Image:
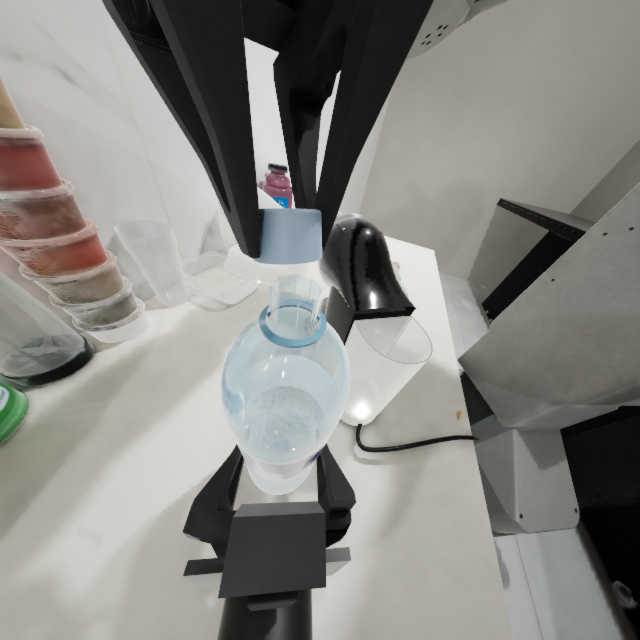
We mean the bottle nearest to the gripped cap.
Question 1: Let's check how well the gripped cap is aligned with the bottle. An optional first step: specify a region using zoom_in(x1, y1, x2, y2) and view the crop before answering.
zoom_in(240, 190, 380, 330)
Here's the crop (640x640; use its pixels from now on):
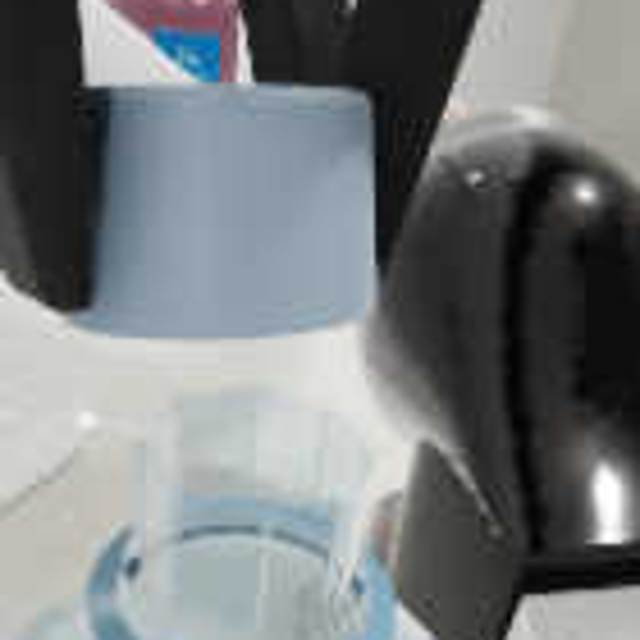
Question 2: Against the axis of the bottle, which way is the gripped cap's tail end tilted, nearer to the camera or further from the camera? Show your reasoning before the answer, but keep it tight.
If it were straight, the gripped cap would be seen about 65° from end-on
It's seen about 80° from end-on
Its tail end leans 80 - 65 = 15° further from the camera, so its lower end points nearer to the camera
Final answer: further
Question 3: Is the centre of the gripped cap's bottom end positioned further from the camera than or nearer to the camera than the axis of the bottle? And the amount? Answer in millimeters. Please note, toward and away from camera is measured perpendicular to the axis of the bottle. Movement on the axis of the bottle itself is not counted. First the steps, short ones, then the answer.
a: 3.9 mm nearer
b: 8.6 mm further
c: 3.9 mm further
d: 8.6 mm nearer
Lower end at (222, 308), bottle at (259, 446)
Gap along the axis ≈ 9.0 mm
Pushed straight on, it lands at (217, 393)
Its miss has a component of 48.1 px further from the camera
Scale that way ≈ 5.61 px/mm
Offset = 48.1 / 5.61 = 8.6 mm
Final answer: b
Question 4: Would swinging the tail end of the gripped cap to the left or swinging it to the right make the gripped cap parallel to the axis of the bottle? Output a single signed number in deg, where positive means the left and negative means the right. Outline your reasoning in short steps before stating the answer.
Lower end at (222, 308)
10 mm back along its center line: (212, 189)
If it were straight, that would be at (227, 196)
The difference has a component of 16.3 px to the left
At about 11.89 px/mm, that's 16.3 / 11.89 = 1.4 mm
Its tail end leans asin(1.4 / 10) = 8° that way, so its lower end points to the right
Final answer: -8
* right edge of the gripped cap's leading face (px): (375, 305)
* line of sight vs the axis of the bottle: 56°
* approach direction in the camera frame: [-0.16, 0.73, 0.67]
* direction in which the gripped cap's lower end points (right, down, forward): [0.00, 0.88, 0.47]
